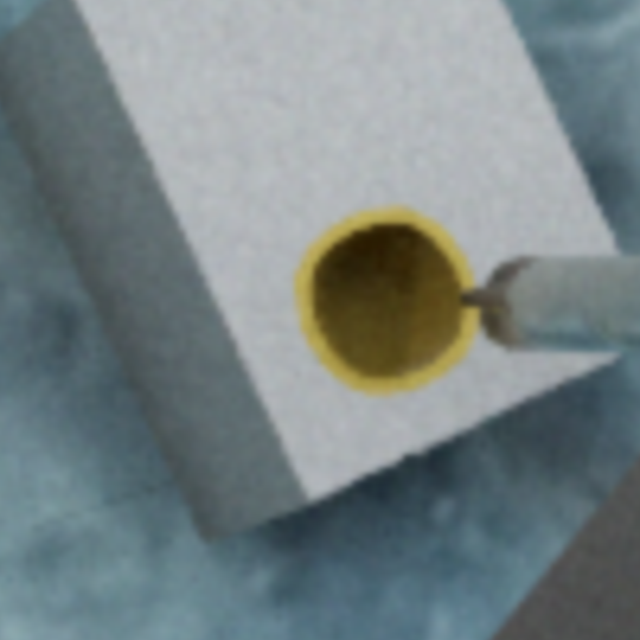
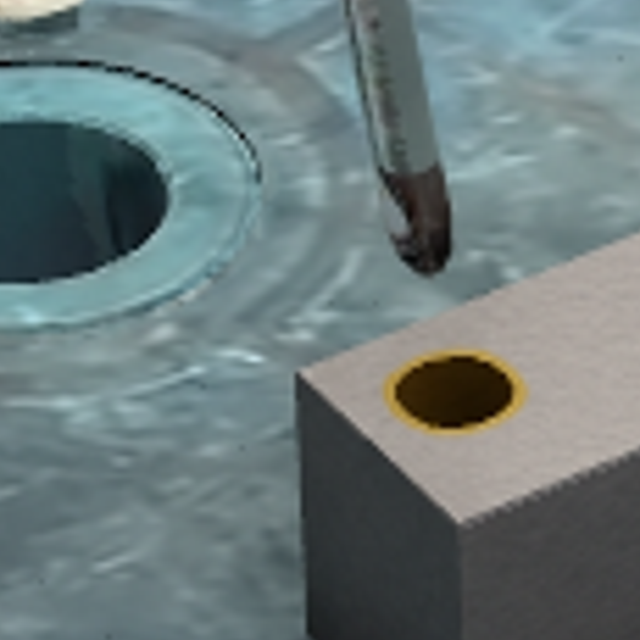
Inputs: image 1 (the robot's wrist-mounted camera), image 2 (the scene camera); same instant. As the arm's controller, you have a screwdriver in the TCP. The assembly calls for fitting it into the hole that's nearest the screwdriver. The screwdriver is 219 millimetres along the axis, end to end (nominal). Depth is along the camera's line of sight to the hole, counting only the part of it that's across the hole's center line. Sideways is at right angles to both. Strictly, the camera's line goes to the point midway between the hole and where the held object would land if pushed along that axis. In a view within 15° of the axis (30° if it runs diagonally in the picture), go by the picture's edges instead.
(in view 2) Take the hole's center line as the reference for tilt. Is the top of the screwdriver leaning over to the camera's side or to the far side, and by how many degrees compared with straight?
To the camera's side, 3 degrees.

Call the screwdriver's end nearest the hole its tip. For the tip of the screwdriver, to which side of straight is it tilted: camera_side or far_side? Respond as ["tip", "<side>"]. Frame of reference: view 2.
["tip", "far_side"]

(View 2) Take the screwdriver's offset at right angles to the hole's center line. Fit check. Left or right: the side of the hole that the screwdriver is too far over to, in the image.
Left

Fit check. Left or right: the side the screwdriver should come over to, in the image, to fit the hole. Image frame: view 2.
Right

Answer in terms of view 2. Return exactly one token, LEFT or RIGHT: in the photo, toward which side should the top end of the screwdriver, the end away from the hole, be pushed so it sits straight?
RIGHT

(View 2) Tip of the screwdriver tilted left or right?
Right

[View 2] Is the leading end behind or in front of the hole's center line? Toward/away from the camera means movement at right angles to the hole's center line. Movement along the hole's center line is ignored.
In front

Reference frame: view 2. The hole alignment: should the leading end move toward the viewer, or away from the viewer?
Away

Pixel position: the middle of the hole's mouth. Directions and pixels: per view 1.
[387, 300]

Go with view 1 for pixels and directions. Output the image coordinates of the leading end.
[484, 302]

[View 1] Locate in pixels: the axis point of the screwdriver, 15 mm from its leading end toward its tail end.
[561, 303]

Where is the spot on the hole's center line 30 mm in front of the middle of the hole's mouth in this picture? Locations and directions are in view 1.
[514, 237]

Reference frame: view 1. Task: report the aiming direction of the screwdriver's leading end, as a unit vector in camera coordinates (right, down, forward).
[-0.40, 0.03, 0.92]

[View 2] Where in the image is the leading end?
[429, 273]

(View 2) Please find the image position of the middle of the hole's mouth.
[454, 392]

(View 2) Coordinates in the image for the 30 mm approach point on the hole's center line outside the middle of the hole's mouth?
[444, 115]

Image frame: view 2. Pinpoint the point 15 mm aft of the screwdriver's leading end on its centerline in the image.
[402, 141]

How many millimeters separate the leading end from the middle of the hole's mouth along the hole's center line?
14.9 mm

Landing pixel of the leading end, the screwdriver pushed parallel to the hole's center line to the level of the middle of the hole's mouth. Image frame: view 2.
[435, 410]

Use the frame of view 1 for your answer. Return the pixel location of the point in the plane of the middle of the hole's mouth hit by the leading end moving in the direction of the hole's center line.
[422, 332]

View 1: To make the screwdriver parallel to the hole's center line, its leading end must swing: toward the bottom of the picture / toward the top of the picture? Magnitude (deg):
Down, 8°

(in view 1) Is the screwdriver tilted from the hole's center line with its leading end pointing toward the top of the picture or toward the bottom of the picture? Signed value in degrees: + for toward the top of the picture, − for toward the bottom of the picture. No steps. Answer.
8
